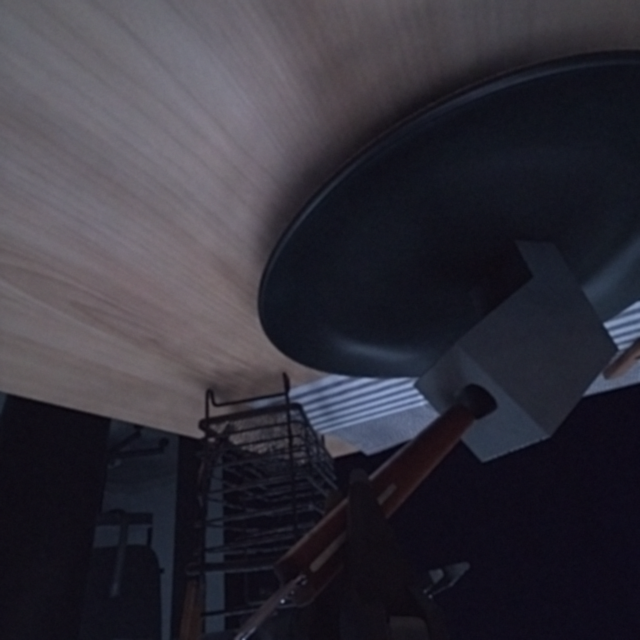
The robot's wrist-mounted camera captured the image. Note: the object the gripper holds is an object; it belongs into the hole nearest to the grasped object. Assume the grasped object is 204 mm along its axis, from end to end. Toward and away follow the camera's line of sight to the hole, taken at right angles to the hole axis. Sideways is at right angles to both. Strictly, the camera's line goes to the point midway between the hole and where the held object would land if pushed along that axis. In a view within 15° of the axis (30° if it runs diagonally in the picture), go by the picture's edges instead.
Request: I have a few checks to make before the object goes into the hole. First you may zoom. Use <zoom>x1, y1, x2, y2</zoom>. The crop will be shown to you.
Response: <zoom>310, 300, 530, 520</zoom>
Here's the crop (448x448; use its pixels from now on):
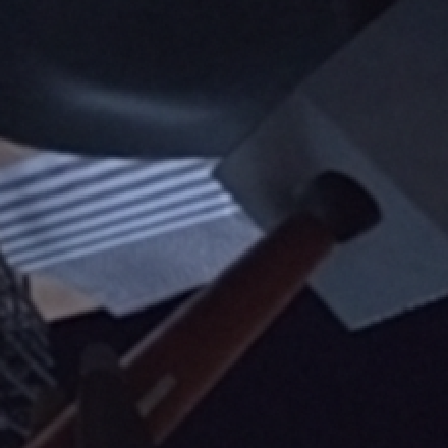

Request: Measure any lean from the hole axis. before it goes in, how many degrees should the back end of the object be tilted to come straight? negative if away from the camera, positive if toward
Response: -22°

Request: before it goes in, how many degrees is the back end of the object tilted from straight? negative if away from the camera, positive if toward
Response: +22°

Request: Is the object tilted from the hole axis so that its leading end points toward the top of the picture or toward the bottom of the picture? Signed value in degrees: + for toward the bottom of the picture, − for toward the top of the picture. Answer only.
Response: 0

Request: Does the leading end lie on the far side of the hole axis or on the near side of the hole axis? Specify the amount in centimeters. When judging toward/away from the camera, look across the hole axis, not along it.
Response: Far side, 1.4 cm

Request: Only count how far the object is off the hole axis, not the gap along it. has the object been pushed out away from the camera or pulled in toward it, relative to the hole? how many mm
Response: pushed out away from the camera, 14 mm
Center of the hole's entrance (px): (337, 205)
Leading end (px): (299, 240)
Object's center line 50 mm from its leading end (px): (175, 363)
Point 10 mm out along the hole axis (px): (307, 235)
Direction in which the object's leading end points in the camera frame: [0.66, -0.21, 0.72]
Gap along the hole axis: 0.3 cm
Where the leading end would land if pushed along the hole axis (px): (308, 232)
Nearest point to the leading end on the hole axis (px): (327, 215)
